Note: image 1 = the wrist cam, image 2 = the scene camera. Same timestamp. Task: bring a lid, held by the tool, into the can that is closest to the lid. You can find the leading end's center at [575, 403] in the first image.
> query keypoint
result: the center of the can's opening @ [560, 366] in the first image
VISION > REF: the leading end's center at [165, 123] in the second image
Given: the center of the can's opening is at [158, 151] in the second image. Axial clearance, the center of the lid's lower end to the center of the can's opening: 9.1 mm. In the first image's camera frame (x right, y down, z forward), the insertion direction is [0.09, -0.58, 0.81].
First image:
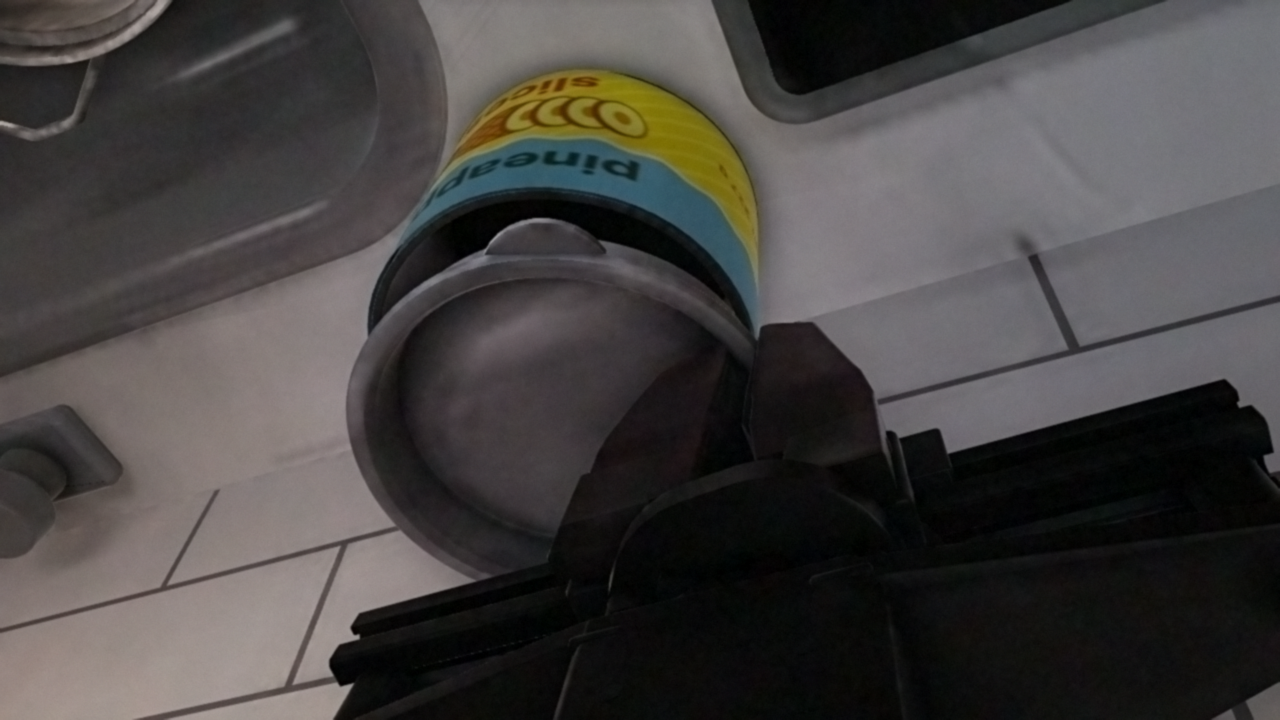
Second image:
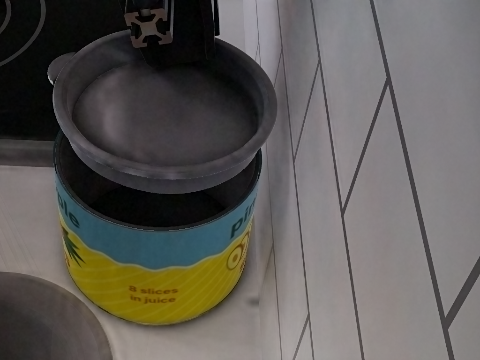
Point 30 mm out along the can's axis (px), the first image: [527, 492]
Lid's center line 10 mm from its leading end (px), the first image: [568, 444]
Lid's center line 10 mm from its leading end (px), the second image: [166, 98]
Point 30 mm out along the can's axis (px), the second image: [160, 79]
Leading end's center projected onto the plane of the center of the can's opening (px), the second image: [164, 144]
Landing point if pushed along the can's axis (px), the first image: [583, 369]

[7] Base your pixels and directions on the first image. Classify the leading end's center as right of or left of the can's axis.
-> Right

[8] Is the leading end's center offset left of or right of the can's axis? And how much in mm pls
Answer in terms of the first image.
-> 3.7 mm right

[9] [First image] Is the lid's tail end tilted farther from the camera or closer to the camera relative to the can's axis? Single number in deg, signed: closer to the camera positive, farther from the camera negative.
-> 0

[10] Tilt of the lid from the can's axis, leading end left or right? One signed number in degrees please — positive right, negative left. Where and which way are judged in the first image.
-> -2

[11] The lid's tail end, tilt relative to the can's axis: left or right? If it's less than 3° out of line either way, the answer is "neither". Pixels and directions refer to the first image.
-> neither
